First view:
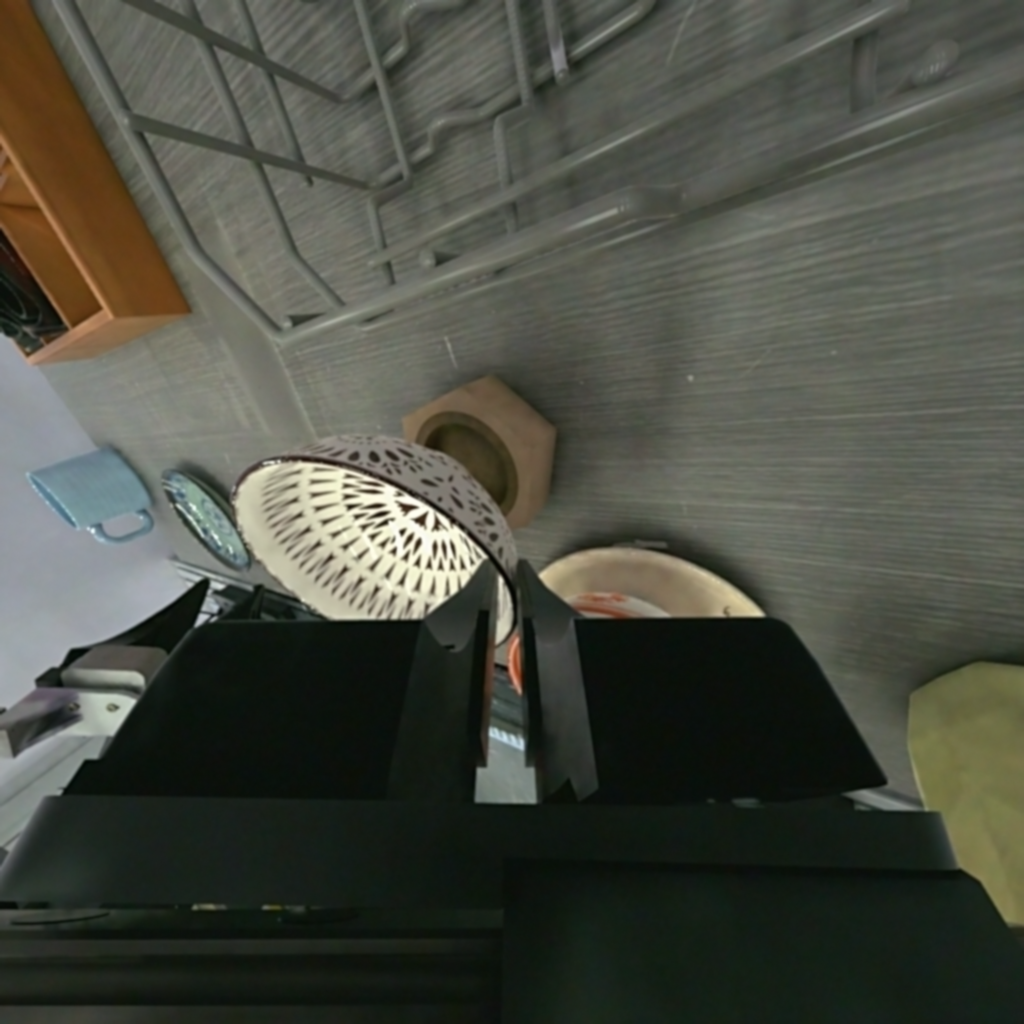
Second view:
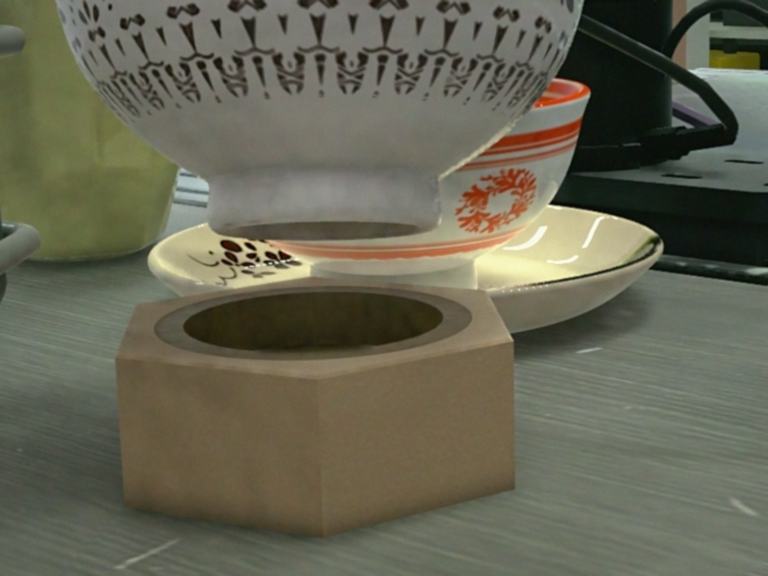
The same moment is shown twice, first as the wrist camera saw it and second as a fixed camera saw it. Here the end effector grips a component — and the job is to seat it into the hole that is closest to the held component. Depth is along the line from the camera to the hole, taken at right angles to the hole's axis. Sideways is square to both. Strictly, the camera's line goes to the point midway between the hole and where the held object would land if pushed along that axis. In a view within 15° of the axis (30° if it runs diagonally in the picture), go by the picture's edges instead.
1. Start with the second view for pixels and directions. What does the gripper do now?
Swing the component's rear end 15° to the near side, pivoting on its leading end. Shift the component 3 mm left and 3 mm to the far side. Then push it straight in.
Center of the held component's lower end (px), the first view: (436, 487)
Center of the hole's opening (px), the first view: (463, 472)
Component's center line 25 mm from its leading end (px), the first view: (414, 521)
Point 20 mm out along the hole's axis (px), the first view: (441, 488)
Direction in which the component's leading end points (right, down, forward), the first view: [0.25, -0.66, 0.71]
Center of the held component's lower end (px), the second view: (324, 231)
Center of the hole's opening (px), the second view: (313, 319)
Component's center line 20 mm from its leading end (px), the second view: (323, 136)
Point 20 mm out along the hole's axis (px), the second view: (310, 226)
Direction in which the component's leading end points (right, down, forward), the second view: [0.01, 1.00, -0.06]
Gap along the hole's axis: 19 mm
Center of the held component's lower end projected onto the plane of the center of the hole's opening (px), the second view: (327, 322)
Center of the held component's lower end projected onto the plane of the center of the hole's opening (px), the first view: (457, 472)
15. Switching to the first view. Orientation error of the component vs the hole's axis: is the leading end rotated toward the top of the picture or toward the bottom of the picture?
Up
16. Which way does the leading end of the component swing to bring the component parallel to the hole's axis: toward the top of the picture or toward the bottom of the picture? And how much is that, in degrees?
Down, 15°
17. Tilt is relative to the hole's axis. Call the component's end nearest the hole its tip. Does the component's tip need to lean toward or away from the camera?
It needs to lean toward the camera.
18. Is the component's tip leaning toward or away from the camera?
It's leaning away from the camera.
